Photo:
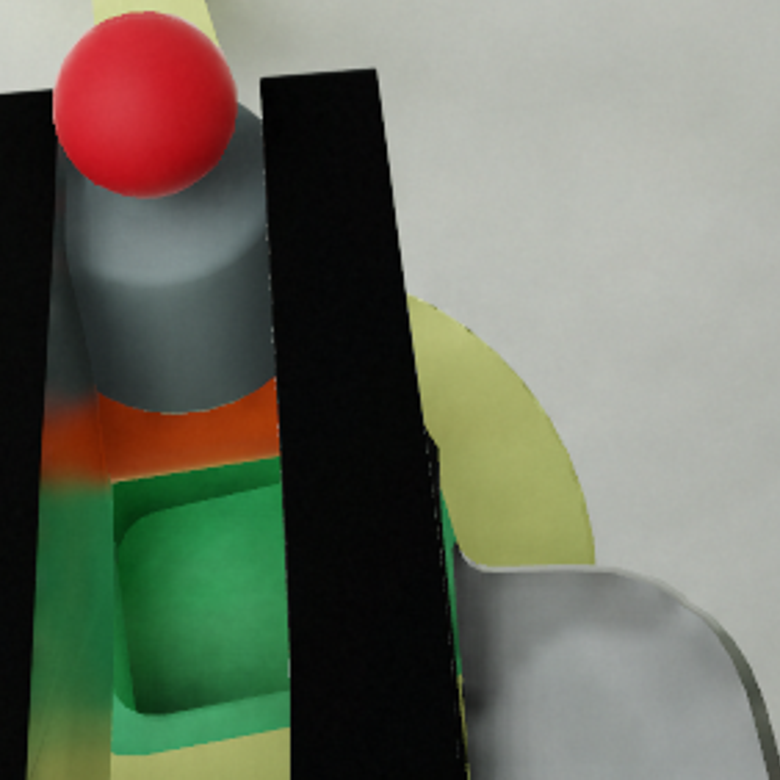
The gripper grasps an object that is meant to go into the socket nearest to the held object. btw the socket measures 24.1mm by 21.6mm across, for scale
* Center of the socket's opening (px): (251, 542)
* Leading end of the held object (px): (197, 368)
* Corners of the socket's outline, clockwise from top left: (79, 446), (374, 379), (451, 653), (111, 729)
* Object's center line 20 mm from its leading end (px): (158, 172)
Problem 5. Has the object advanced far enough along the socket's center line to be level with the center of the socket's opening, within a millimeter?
No
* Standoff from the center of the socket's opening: 23.9 mm
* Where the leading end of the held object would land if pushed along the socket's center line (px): (249, 538)
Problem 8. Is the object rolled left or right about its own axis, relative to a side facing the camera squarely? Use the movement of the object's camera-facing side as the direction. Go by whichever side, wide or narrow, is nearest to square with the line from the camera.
Left
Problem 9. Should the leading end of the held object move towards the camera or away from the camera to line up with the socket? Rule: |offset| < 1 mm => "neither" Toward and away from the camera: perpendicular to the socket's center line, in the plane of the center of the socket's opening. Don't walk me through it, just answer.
neither
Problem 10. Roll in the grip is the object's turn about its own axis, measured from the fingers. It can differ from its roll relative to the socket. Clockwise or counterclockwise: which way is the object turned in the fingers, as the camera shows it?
counterclockwise
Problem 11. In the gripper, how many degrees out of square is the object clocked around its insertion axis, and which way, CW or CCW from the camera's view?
6° CCW
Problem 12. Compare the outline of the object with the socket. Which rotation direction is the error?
Clockwise
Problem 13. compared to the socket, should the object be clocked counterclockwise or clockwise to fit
counterclockwise
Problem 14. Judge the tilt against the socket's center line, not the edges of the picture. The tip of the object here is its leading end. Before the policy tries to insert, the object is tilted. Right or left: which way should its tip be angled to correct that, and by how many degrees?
Right, 3 degrees
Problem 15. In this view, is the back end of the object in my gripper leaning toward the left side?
No
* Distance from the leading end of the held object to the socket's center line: 0.4 mm
